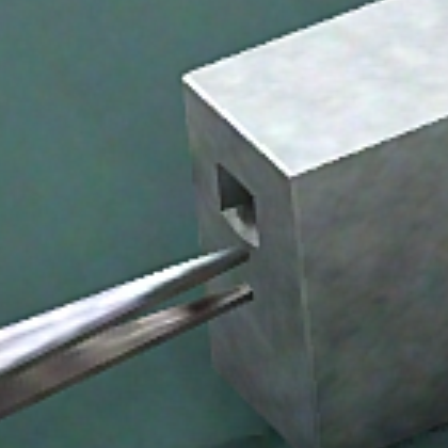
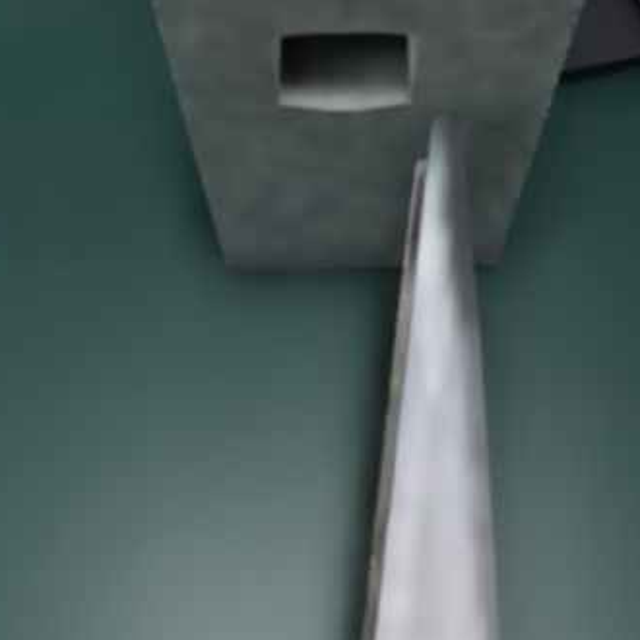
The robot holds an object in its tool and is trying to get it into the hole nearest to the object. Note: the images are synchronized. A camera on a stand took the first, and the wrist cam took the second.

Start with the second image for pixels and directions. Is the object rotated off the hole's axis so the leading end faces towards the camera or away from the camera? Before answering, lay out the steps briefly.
If it were straight, the object would be seen about 57° from end-on
It's seen about 62° from end-on
Its rear end leans 62 - 57 = 5° away from the camera, so its leading end points towards the camera
Final answer: towards
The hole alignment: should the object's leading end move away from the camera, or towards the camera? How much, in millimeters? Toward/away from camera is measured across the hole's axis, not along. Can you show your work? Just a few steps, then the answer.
The second image: leading end at (437, 143), hole at (344, 74)
The first image: leading end at (248, 271), hole at (237, 206)
Let g be the gap along the axis, d the offset away from the second image's camera, and s the offset to the right in the second image
s ≈ 5.6 mm
In the second image it looks 4.5 mm out along the axis: 0.8 g + 0.6 d - 0.04 s = 4.5
In the first image it looks 7.0 mm across the axis (down is positive): 0.83 d + 0.55 s = 7.0
Solving: g = 2.4 mm, d = 4.7 mm
Final answer: towards, 4.7 mm
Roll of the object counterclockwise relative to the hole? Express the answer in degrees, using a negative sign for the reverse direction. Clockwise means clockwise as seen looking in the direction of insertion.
-6
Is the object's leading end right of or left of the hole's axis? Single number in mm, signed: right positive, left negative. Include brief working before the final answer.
Leading end at (437, 143), hole at (344, 74)
Gap along the axis ≈ 2.4 mm
Pushed straight in, it lands at (434, 113)
Its miss has a component of 88.7 px right
Scale that way ≈ 15.74 px/mm
Offset = 88.7 / 15.74 = 5.6 mm
Final answer: 5.6
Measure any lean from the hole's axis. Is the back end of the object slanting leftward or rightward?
It slants leftward.
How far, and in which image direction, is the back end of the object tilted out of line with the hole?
4° to the left
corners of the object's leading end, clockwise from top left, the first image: (241, 243), (248, 252), (255, 299), (248, 289)
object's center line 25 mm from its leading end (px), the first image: (43, 357)
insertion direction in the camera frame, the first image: [0.89, -0.34, 0.31]
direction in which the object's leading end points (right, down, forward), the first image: [0.90, -0.37, 0.22]
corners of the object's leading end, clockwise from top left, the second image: (433, 115), (462, 118), (440, 168), (414, 165)
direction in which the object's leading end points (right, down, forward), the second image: [0.03, -0.96, 0.28]
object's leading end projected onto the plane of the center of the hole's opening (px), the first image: (267, 263)
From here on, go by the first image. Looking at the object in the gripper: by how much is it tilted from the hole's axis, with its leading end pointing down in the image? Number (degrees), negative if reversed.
-1
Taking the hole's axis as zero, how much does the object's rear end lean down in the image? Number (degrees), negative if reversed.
1
